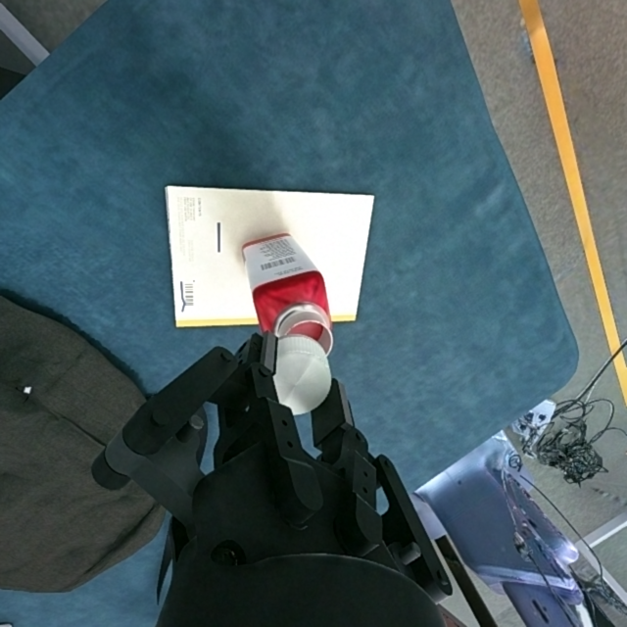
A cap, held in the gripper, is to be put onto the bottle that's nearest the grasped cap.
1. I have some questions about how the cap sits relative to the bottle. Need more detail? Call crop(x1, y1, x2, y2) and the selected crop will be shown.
crop(170, 280, 350, 460)
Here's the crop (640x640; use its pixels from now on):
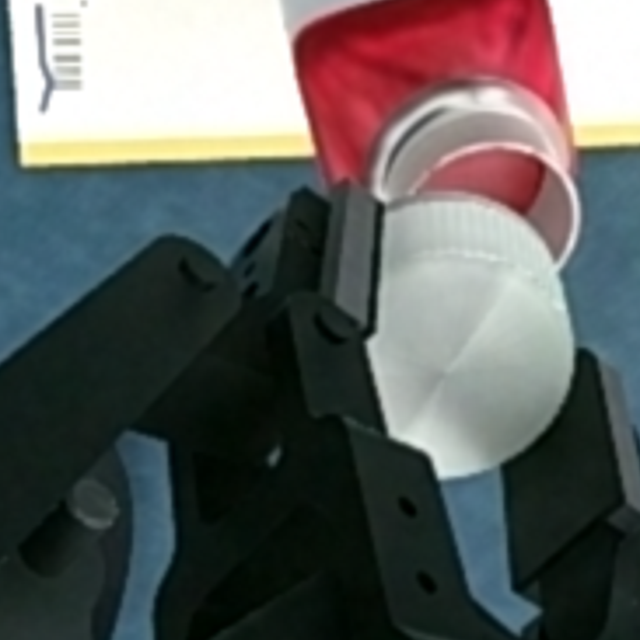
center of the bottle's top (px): [489, 228]
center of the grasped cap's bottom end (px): [436, 305]
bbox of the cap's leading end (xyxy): [311, 190, 558, 411]
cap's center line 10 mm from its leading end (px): [441, 336]
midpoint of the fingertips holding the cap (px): [444, 332]
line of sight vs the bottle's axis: 32 degrees
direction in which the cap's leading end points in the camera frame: [-0.13, -0.37, 0.92]
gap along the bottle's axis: 24.6 mm
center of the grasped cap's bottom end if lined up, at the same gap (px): [520, 301]
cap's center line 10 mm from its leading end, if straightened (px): [447, 339]
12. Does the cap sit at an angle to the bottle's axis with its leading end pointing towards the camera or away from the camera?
away
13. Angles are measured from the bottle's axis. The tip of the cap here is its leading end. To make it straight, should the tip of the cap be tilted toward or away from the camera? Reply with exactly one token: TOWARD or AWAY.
TOWARD
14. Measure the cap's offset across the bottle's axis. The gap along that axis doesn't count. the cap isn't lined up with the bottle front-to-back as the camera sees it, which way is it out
forward, toward the camera
